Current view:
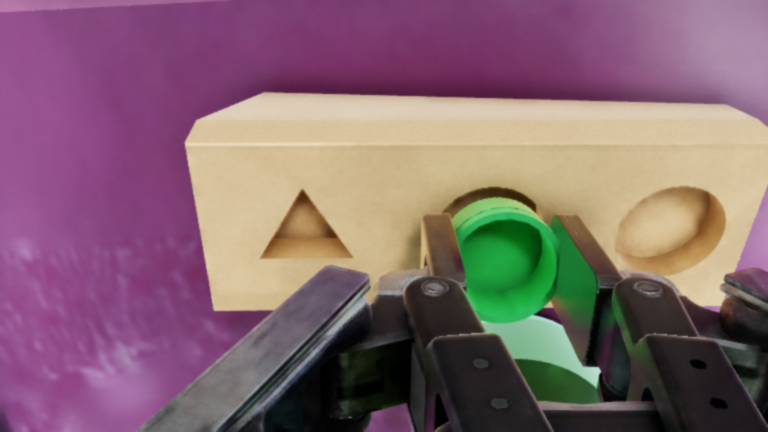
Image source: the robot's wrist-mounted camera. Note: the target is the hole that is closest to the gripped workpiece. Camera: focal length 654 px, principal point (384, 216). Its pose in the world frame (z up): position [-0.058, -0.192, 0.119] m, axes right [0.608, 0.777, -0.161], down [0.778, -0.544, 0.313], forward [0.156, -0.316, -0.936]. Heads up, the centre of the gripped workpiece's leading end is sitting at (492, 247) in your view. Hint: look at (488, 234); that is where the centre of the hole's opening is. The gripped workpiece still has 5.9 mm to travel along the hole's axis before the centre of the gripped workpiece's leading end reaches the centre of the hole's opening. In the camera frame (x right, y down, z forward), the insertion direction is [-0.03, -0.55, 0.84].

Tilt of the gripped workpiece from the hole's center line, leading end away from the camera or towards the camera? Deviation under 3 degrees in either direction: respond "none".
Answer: away
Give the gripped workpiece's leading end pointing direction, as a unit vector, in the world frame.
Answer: [-0.09, -0.16, -0.98]
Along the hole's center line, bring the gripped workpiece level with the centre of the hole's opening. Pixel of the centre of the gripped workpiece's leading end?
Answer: (489, 234)
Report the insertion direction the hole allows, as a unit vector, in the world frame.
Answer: [-0.31, 0.01, -0.95]
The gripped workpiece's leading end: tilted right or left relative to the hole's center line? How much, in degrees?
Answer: 4 degrees left
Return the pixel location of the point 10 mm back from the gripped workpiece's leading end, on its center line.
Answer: (499, 260)
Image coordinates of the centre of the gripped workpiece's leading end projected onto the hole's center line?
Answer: (492, 247)
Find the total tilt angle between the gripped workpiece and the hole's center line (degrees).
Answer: 16
